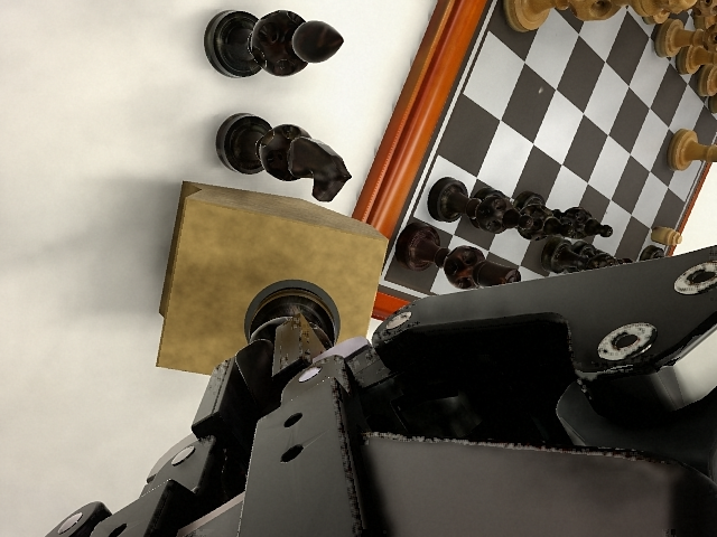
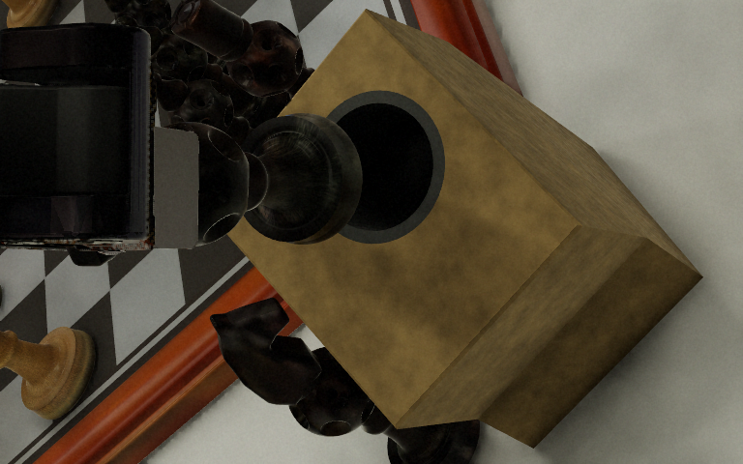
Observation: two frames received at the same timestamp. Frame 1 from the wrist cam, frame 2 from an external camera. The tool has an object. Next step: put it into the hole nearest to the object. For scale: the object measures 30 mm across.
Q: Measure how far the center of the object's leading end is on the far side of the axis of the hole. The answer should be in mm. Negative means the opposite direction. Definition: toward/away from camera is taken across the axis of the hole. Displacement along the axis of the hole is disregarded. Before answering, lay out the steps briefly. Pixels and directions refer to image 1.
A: Image 1: leading end at [293, 331], hole at [292, 325]
Image 2: leading end at [306, 178], hole at [374, 167]
Let g be the gap along the axis, d the offset away from image 1's camera, and s the offset to the right in image 1
s ≈ 0.1 mm
In image 1 it looks 1.9 mm out along the axis: 0.28 g + 0.96 d = 1.9
In image 2 it looks 14.8 mm out along the axis: 0.47 g - 0.26 d + 0.85 s = 14.8
Solving: g = 27.9 mm, d = -6.2 mm
Answer: -6.2

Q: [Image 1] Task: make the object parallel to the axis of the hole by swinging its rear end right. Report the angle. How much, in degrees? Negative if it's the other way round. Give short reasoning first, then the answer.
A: Leading end at [293, 331]
50 mm back along its center line: [286, 371]
If it were straight, that would be at [296, 385]
The difference has a component of 9.5 px left
At about 3.77 px/mm, that's 9.5 / 3.77 = 2.5 mm
Its rear end leans asin(2.5 / 50) = 3° that way, so its leading end points right
Answer: 3

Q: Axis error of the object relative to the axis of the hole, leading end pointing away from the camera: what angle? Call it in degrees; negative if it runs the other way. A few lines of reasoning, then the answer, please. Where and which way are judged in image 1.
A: Leading end at [293, 331]
50 mm back along its center line: [286, 371]
If it were straight, that would be at [296, 385]
The difference has a component of 13.7 px toward the camera
At about 3.54 px/mm, that's 13.7 / 3.54 = 3.9 mm
Its rear end leans asin(3.9 / 50) = 4° that way, so its leading end points away from the camera
Answer: 4
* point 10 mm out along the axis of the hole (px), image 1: [293, 333]
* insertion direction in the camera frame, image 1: [-0.12, -0.19, 0.97]
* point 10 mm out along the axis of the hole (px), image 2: [355, 163]
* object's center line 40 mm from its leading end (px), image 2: [211, 179]
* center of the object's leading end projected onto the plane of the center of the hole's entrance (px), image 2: [363, 189]
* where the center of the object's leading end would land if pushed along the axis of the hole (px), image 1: [292, 310]
